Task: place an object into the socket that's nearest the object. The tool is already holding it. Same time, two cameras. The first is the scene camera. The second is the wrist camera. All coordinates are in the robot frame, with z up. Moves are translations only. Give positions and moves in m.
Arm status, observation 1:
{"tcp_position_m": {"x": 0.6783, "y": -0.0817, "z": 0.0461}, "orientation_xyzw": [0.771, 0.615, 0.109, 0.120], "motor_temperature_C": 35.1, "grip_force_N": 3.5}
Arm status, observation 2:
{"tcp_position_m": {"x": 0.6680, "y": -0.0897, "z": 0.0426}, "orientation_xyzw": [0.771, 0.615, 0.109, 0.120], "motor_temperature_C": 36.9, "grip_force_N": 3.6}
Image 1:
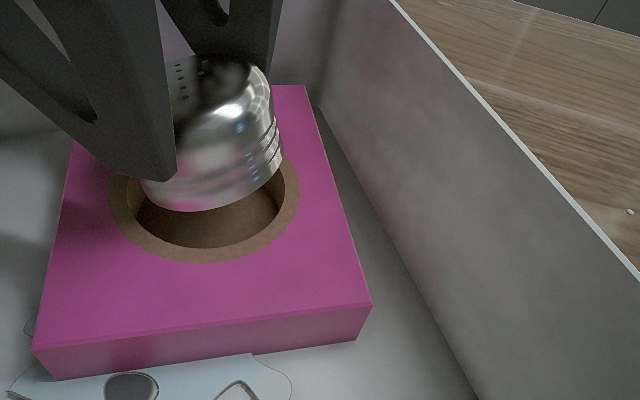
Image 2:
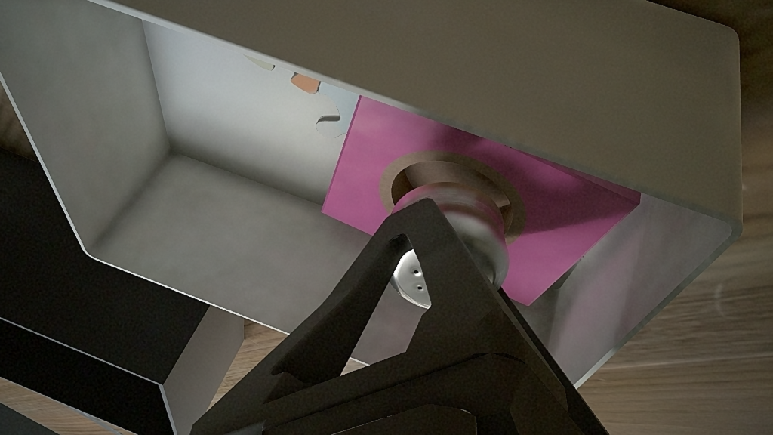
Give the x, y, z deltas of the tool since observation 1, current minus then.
{"x": -0.0103, "y": -0.0080, "z": -0.0035}
